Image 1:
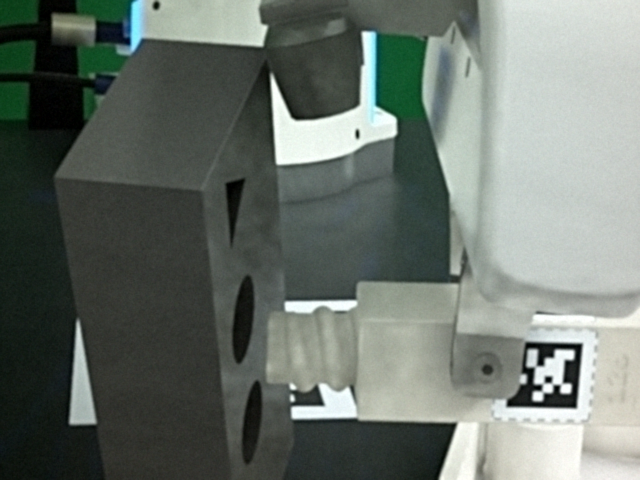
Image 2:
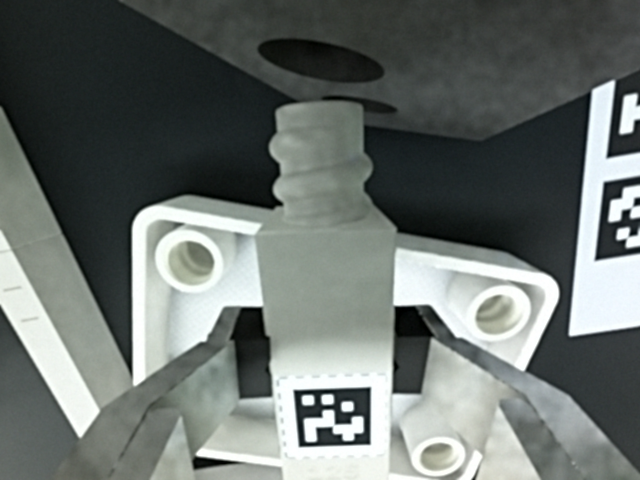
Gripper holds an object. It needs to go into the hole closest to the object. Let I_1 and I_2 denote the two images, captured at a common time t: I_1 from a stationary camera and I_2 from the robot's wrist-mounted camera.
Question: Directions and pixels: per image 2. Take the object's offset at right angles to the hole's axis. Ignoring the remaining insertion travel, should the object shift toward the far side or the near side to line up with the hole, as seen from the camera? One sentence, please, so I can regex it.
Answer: It should shift toward the near side.
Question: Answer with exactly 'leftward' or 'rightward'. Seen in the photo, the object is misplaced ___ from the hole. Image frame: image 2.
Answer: rightward
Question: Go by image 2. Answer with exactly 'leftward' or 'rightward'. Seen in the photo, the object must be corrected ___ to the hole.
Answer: leftward
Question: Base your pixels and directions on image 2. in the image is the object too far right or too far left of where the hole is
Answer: too far right
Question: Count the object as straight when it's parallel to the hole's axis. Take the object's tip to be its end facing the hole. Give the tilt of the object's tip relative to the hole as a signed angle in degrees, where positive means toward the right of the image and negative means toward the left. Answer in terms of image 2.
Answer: -12°
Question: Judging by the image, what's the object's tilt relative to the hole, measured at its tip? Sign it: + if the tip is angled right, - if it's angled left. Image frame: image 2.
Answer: -12°
